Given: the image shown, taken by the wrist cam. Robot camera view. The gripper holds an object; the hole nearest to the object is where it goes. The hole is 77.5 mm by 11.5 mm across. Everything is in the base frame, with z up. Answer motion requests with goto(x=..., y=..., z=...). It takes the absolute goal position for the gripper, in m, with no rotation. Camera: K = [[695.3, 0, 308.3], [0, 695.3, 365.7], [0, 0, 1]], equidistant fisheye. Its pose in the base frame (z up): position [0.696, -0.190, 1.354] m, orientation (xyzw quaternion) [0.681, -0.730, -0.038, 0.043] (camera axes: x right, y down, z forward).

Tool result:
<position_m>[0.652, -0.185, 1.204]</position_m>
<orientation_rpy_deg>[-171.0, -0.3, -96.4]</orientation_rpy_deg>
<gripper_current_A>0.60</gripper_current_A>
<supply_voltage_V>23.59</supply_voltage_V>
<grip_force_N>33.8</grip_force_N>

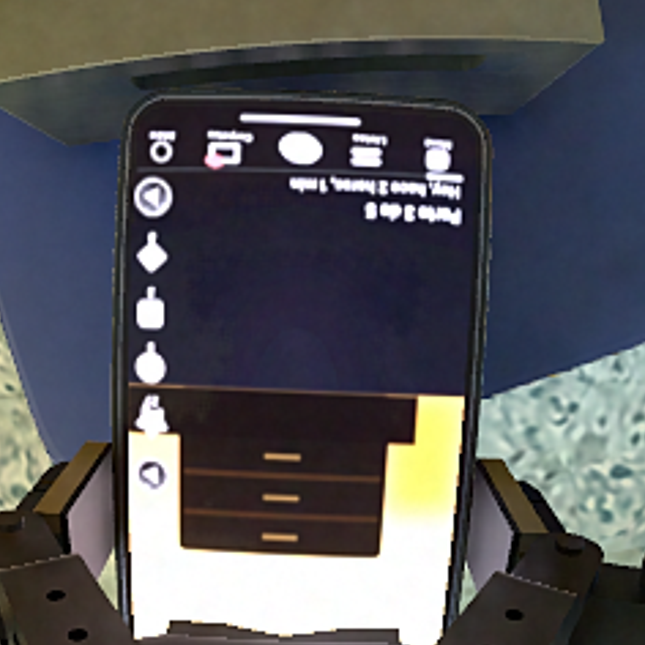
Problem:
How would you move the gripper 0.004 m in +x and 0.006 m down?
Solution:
goto(x=0.656, y=-0.185, z=1.198)
